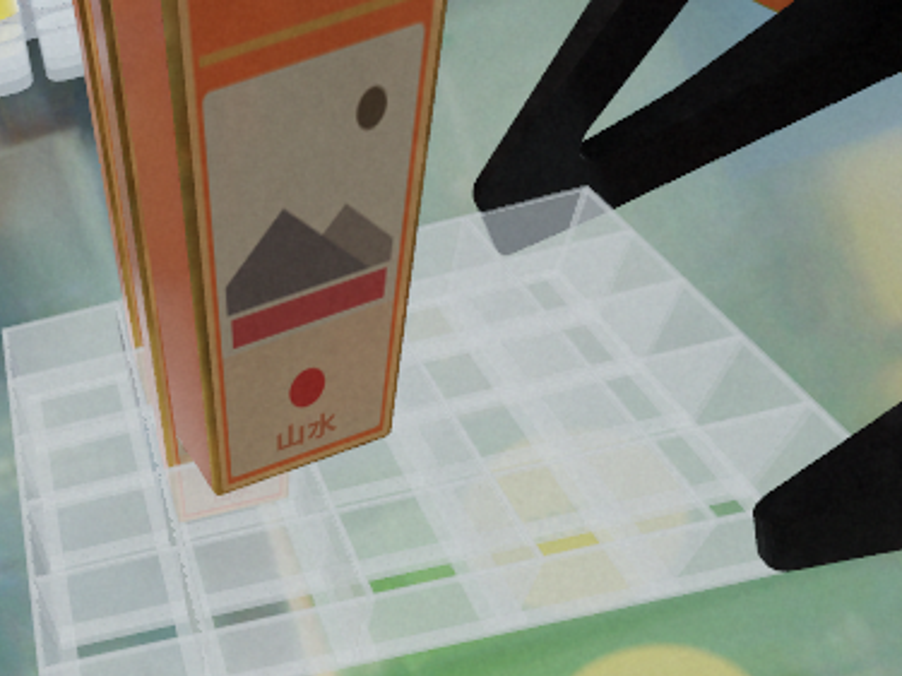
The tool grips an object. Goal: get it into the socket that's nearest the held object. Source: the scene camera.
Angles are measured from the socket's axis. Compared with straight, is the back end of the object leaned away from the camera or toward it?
Away from the camera

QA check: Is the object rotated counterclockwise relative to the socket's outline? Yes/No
Yes

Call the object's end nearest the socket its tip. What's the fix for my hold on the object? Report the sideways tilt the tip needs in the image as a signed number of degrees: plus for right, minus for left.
-2.0°
